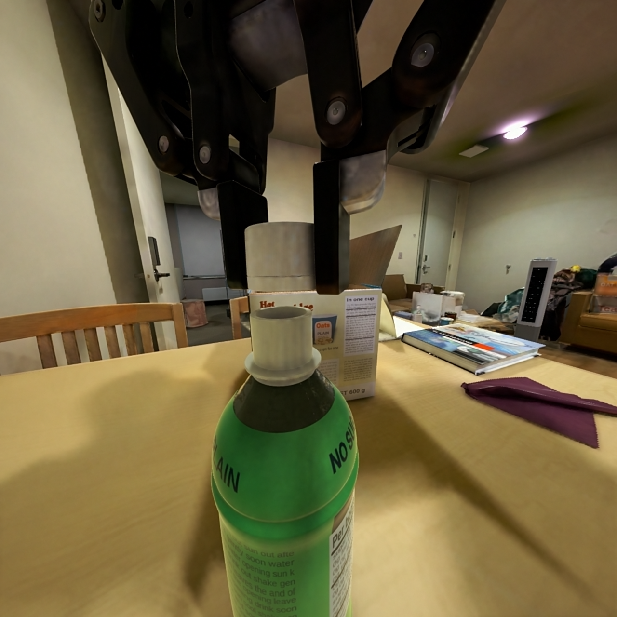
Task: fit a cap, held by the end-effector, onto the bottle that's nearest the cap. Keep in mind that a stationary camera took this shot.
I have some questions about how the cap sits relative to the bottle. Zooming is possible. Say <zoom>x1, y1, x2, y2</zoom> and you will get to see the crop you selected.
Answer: <zoom>220, 200, 360, 340</zoom>
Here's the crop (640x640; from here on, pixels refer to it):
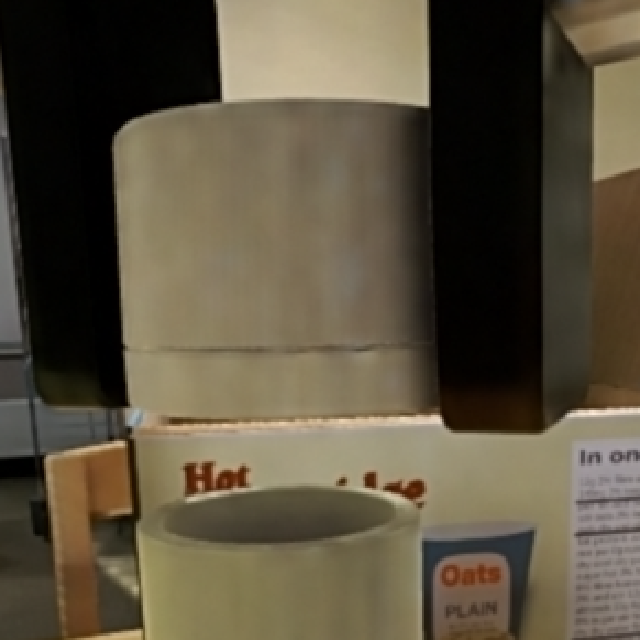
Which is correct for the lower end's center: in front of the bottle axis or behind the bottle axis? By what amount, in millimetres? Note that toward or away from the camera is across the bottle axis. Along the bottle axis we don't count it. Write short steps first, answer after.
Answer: Lower end at (317, 395), bottle at (280, 511)
Gap along the axis ≈ 10.6 mm
Pushed straight on, it lands at (322, 517)
Its miss has a component of 7.3 px toward the viewer
Scale that way ≈ 2.6 px/mm
Offset = 7.3 / 2.6 = 2.8 mm
Answer: 2.8 mm in front
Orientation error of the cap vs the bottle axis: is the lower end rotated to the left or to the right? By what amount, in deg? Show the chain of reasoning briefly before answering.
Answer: Lower end at (317, 395)
20 mm back along its center line: (305, 145)
If it were straight, that would be at (307, 145)
The difference has a component of 1.9 px to the left
At about 12.52 px/mm, that's 1.9 / 12.52 = 0.2 mm
Its tail end leans asin(0.2 / 20) = 1° that way, so its lower end points to the right
Answer: 1 degree right
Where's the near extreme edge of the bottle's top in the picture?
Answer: (278, 549)
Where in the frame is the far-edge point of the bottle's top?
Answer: (282, 483)
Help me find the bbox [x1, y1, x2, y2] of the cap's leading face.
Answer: [129, 378, 497, 420]
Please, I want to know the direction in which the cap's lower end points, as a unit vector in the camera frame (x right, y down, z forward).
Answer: [0.02, 0.98, 0.22]
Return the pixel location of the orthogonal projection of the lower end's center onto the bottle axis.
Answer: (275, 393)
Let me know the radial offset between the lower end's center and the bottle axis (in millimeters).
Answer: 4.6
